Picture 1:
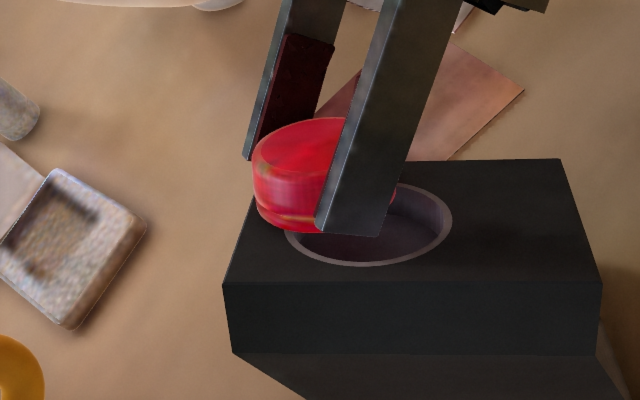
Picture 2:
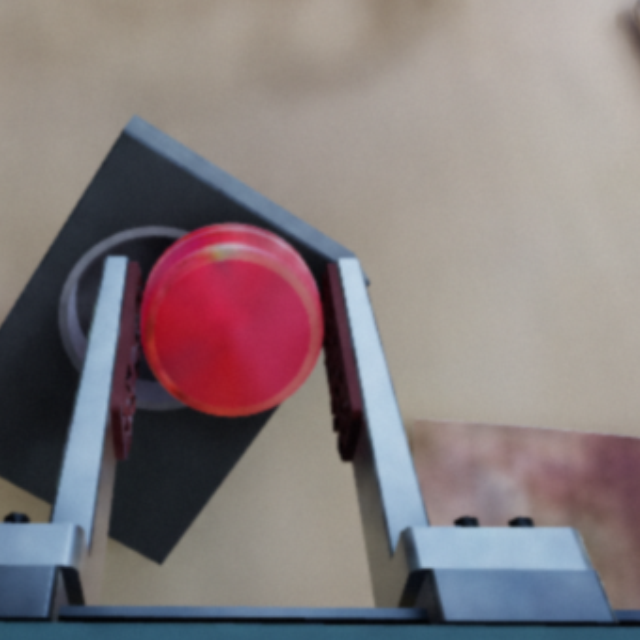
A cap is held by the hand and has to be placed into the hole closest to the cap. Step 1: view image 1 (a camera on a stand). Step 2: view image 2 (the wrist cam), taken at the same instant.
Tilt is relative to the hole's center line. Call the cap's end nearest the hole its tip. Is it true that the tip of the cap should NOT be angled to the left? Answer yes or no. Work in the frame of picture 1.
no
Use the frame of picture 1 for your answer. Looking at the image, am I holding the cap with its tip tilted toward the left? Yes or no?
No
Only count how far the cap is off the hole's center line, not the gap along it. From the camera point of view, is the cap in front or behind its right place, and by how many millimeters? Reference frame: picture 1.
Behind, 13.8 mm
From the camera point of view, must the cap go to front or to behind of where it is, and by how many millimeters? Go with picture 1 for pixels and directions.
To front, 13.8 mm
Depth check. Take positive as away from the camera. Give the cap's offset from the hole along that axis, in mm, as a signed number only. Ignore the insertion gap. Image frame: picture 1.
+13.8
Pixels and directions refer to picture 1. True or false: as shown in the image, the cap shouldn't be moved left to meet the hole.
True
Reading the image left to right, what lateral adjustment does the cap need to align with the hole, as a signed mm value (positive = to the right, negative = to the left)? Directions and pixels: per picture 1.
+11.3 mm
